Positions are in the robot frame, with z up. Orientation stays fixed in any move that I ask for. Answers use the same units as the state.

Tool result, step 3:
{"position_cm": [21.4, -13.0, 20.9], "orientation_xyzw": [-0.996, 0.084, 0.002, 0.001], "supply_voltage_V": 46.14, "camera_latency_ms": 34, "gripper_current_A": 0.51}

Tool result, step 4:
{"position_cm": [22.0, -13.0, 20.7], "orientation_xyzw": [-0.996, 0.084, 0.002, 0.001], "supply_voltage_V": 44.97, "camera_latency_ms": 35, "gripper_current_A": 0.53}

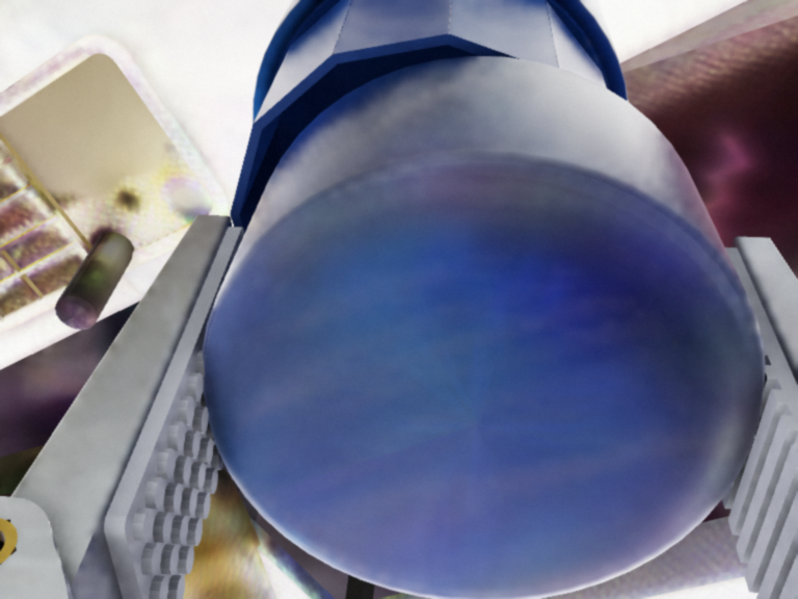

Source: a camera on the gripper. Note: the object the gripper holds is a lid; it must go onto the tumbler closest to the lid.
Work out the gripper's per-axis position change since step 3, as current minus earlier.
[0.6, 0.0, -0.2]

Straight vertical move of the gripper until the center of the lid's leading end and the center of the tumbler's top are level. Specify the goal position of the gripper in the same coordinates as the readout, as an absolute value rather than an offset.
[22.0, -13.0, 20.4]

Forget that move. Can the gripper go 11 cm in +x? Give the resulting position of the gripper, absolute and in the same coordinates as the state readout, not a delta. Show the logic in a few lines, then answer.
Now at [22.0, -13.0, 20.7]
Move by [11.0, 0.0, 0.0]
x: 22.0 + 11.0 = 33.0
y: -13.0 + 0.0 = -13.0
z: 20.7 + 0.0 = 20.7
=> [33.0, -13.0, 20.7]
